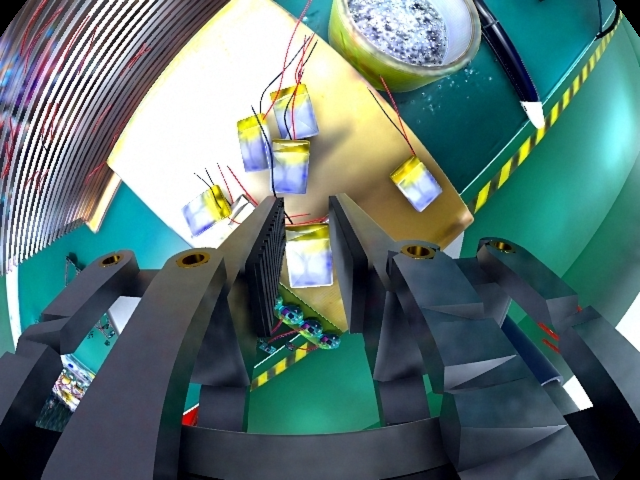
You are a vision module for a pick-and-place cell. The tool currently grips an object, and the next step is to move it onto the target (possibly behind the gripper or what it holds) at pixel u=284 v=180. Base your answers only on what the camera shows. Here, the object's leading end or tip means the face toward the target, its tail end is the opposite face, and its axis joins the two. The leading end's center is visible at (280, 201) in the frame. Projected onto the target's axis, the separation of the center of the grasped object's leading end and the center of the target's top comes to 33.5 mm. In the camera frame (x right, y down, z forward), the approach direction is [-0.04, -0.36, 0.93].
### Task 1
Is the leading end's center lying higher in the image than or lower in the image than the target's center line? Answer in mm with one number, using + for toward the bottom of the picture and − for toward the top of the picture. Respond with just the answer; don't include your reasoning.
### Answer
4.0
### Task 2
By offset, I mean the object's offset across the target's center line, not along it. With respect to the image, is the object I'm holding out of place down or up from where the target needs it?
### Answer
down
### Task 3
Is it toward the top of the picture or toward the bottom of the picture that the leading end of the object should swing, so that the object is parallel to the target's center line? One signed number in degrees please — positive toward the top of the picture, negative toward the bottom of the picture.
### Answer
4
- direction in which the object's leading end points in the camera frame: [-0.05, -0.31, 0.95]
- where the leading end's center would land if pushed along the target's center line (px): (286, 187)
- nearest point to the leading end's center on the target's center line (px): (276, 192)
